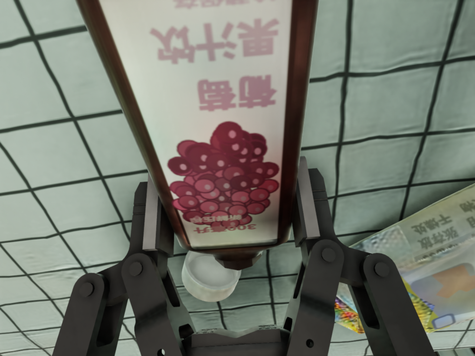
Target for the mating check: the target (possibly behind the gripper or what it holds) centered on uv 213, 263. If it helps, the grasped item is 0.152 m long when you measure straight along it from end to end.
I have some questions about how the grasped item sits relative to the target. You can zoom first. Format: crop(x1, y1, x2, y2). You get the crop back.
crop(110, 106, 360, 356)
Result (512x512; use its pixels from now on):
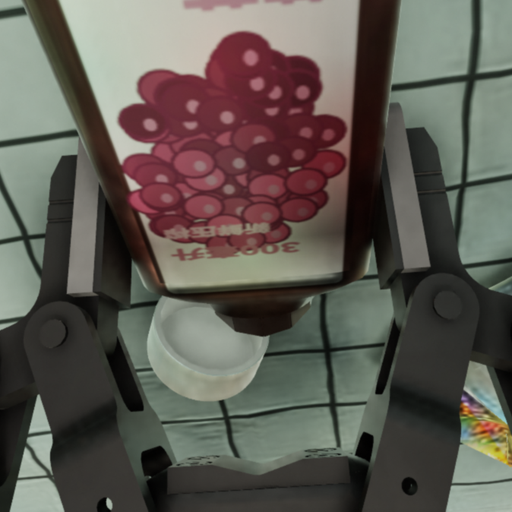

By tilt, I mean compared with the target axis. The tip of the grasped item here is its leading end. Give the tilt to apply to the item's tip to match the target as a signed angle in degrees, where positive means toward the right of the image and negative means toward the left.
-15°

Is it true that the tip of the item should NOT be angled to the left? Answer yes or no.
no

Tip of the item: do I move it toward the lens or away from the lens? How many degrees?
Toward the lens, 18°

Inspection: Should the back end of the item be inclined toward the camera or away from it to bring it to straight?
The back end should be inclined 18° away from the camera.

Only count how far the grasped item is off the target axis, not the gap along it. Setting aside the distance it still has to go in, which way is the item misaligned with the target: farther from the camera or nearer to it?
Farther
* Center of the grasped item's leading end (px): [261, 286]
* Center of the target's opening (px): [212, 322]
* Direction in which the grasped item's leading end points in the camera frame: [0.07, 0.68, 0.73]
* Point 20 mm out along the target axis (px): [227, 280]
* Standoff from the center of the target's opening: 19.6 mm
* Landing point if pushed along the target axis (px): [245, 327]
